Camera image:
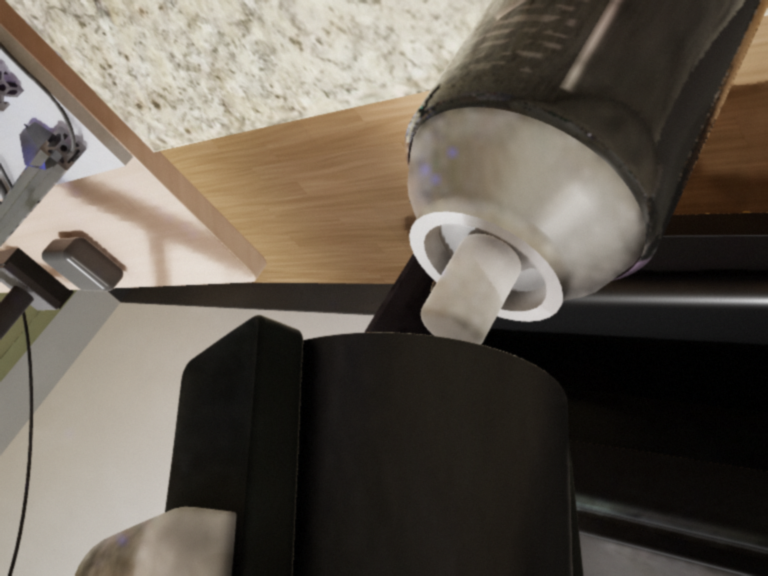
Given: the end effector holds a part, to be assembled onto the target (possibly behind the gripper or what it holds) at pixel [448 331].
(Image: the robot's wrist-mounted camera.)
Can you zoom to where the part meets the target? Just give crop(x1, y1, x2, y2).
crop(210, 120, 650, 560)
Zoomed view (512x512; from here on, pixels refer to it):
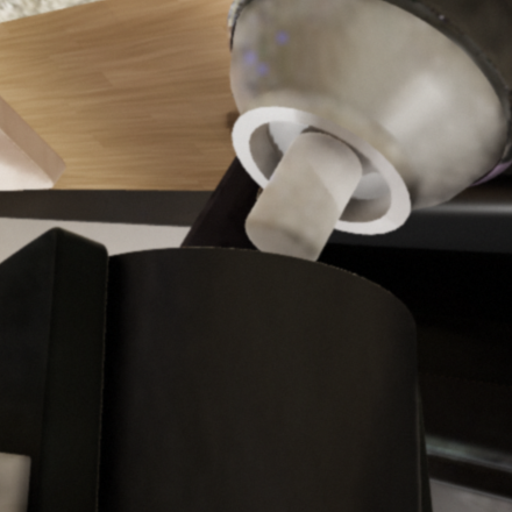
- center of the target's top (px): (277, 246)
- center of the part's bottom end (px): (225, 327)
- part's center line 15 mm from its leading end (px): (217, 435)
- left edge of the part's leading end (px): (38, 301)
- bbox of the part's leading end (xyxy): [38, 244, 416, 386]
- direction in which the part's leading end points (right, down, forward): [0.08, -0.88, 0.48]
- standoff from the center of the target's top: 0.0162 m
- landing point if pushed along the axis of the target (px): (277, 234)
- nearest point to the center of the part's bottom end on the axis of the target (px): (226, 337)
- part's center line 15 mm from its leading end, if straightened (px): (171, 421)
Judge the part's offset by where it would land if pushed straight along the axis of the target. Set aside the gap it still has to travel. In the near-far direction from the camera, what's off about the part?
It's too near the camera.
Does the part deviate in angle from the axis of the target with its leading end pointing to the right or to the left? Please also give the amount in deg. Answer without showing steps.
24° left
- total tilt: 24°
